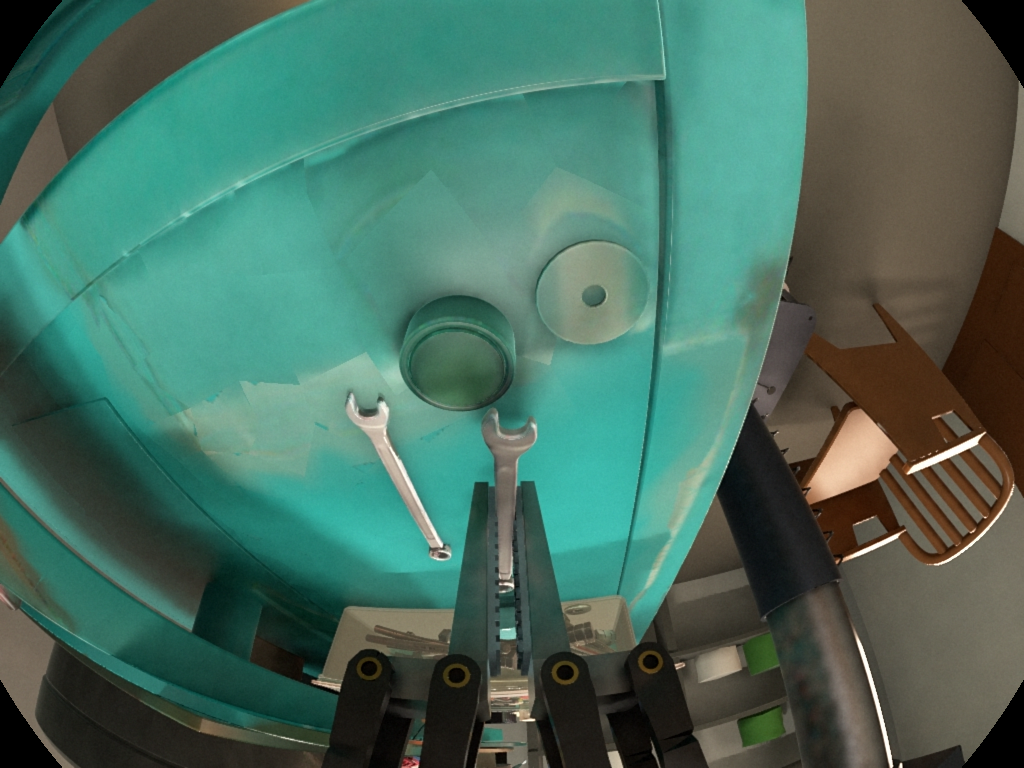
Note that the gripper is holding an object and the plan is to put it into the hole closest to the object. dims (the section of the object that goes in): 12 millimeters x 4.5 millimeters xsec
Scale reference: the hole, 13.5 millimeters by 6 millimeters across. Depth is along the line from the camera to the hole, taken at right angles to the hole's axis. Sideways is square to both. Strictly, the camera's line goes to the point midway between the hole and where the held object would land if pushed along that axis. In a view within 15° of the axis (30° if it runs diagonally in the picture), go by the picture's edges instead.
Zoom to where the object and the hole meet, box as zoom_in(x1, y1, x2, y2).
zoom_in(440, 530, 540, 630)
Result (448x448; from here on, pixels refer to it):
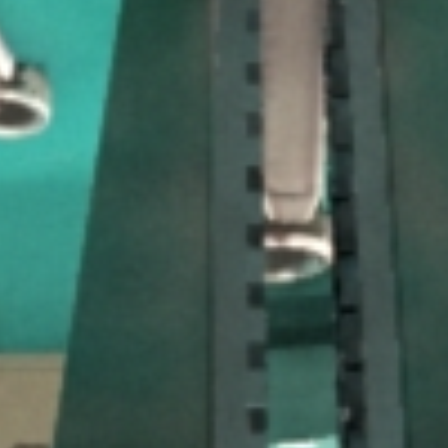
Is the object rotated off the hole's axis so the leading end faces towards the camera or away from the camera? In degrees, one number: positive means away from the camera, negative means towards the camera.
4
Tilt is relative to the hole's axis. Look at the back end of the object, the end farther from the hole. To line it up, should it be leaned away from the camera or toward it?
Away
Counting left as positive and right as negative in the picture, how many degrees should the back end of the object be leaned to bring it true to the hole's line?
7°
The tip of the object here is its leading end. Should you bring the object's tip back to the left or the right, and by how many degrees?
The right, 7°
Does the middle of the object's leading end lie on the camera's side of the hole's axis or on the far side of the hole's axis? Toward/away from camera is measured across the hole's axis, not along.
far side
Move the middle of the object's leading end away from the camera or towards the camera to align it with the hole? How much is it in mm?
towards, 3 mm
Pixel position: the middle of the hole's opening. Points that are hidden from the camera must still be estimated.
[284, 322]
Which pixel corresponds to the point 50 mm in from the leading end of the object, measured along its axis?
[268, 47]
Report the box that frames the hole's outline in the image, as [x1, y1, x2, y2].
[220, 292, 349, 351]
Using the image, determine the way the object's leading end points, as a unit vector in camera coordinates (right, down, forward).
[-0.02, 0.75, 0.66]
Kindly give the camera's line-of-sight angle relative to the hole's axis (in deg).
21°
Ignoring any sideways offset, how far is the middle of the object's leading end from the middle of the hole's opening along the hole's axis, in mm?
11 mm
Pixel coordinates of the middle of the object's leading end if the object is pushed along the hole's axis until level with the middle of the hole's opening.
[286, 297]
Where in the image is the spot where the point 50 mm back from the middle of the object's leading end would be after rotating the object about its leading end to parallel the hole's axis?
[182, 38]
